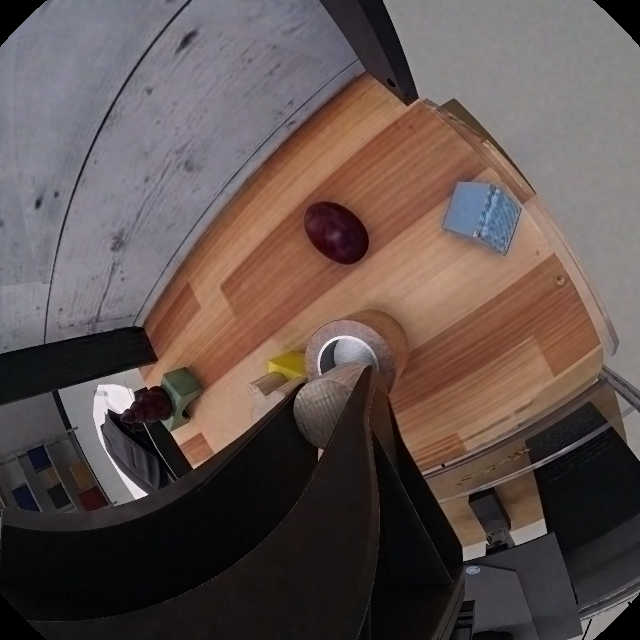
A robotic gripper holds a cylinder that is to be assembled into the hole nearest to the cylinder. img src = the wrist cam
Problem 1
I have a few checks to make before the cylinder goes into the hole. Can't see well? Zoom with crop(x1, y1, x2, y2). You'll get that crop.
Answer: crop(270, 290, 430, 450)
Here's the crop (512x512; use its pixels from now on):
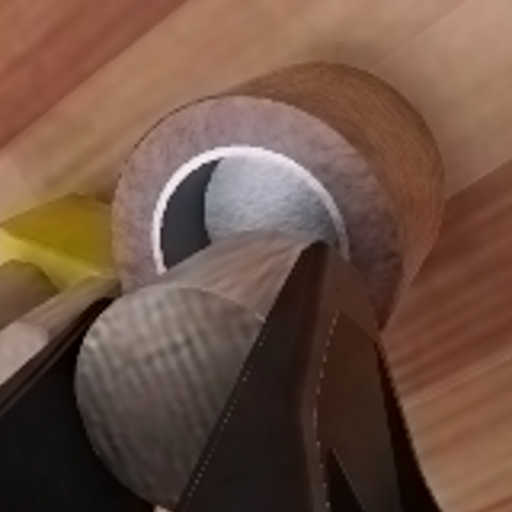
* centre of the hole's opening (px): (246, 249)
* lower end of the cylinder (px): (269, 327)
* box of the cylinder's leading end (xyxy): [175, 228, 370, 421]
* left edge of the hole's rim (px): (159, 236)
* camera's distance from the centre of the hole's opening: 14.2 cm
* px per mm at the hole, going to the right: 6.2
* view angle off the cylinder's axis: 25 degrees
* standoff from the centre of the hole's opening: 14 mm
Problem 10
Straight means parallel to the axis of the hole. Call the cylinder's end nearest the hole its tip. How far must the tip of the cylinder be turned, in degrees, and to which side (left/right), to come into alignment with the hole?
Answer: 2 degrees, right
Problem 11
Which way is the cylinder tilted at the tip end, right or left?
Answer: Left
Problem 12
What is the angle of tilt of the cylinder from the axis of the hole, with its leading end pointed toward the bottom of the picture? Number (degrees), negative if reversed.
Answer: 5
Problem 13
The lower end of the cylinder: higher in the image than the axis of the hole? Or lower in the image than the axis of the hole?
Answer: lower
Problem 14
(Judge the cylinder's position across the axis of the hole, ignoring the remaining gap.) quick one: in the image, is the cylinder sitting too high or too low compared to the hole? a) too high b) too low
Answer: b
